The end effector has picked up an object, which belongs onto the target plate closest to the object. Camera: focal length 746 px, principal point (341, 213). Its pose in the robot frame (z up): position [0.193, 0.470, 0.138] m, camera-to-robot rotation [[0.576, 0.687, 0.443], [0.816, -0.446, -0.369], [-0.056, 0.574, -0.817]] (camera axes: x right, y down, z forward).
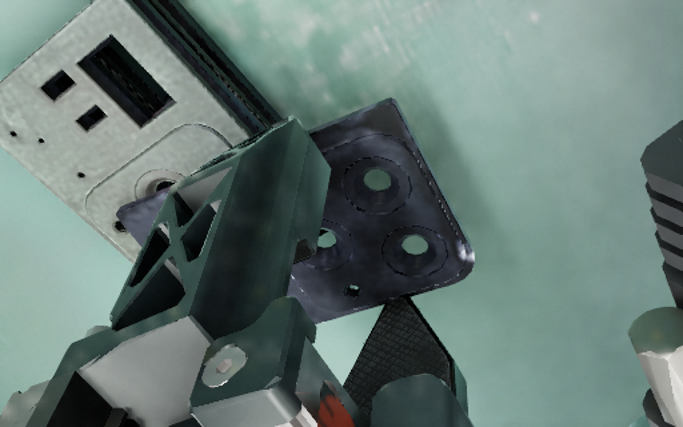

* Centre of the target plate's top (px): (191, 222)
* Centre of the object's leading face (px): (298, 238)
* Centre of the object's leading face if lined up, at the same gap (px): (187, 233)
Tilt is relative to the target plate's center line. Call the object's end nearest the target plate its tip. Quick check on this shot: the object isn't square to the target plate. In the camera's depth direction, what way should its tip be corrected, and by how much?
Away from the camera, 3°
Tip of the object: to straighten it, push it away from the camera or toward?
Away
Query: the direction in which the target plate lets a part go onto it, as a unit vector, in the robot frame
[0.00, 0.00, -1.00]
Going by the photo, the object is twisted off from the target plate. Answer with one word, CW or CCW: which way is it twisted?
CW
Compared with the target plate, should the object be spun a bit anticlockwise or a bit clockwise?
anticlockwise
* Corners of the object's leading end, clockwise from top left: (116, 208), (394, 95), (485, 269), (227, 345)
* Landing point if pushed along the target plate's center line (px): (300, 227)
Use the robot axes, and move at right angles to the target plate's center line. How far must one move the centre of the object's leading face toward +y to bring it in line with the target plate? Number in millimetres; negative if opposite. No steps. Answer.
-21.9
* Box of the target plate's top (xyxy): [84, 127, 300, 304]
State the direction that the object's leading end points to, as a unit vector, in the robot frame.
[0.02, 0.08, -1.00]
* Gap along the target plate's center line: 4.3 mm
